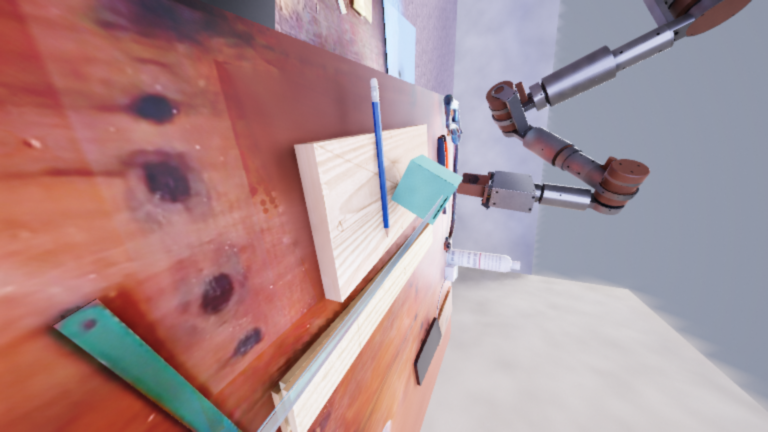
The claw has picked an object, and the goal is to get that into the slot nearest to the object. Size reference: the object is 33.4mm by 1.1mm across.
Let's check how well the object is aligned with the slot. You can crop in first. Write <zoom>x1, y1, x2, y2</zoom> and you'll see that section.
<zoom>380, 170, 480, 270</zoom>
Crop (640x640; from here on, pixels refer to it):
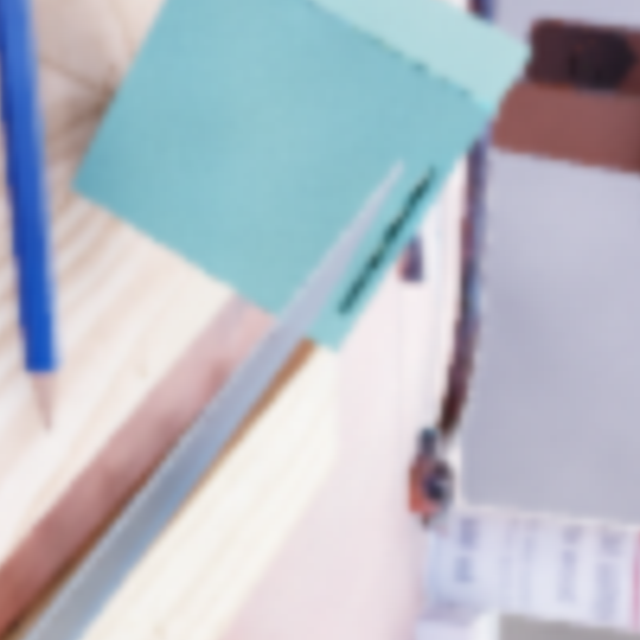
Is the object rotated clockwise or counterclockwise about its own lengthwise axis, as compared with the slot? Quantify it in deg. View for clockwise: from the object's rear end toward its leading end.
2° counterclockwise
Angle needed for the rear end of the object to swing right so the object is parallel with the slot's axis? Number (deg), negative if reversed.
0
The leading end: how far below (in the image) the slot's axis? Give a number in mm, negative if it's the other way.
-2.2
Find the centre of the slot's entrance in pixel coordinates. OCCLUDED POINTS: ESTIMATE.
(384, 244)
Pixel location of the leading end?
(359, 237)
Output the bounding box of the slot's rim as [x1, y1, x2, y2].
[335, 166, 437, 318]
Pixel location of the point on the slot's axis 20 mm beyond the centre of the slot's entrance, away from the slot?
(358, 282)
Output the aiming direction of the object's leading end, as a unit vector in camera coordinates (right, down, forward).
[0.41, -0.34, 0.84]
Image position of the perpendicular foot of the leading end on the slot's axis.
(380, 251)
